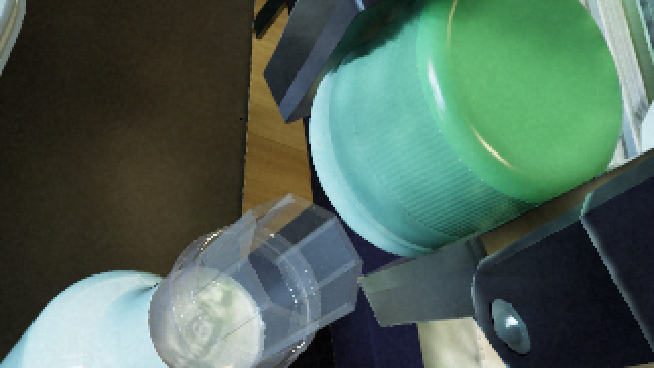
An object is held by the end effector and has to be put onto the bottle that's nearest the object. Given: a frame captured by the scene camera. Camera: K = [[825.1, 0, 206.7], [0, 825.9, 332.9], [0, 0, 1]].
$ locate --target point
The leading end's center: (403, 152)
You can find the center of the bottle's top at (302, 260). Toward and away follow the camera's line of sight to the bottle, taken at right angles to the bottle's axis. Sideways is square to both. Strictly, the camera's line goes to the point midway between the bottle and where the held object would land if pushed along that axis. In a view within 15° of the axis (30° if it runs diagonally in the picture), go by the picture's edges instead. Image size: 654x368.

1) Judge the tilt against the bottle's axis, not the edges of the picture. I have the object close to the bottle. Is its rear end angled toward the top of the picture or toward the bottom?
Bottom
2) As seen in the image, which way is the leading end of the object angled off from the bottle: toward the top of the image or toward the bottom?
top
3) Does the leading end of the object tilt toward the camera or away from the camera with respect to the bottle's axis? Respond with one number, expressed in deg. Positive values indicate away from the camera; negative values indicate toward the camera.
6.1
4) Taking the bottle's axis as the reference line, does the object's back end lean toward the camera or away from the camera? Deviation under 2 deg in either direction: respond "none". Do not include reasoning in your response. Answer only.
toward
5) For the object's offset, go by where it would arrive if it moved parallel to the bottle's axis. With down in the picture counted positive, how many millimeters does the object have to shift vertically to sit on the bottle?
3.5 mm
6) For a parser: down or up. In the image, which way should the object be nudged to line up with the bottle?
down
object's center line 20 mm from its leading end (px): (533, 74)
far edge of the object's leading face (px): (469, 106)
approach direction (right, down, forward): [-0.43, 0.29, 0.86]
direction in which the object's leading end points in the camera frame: [-0.40, 0.17, 0.90]
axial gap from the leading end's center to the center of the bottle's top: 25.0 mm
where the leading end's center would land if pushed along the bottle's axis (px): (293, 237)
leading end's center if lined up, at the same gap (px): (416, 180)
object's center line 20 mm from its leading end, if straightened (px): (535, 51)
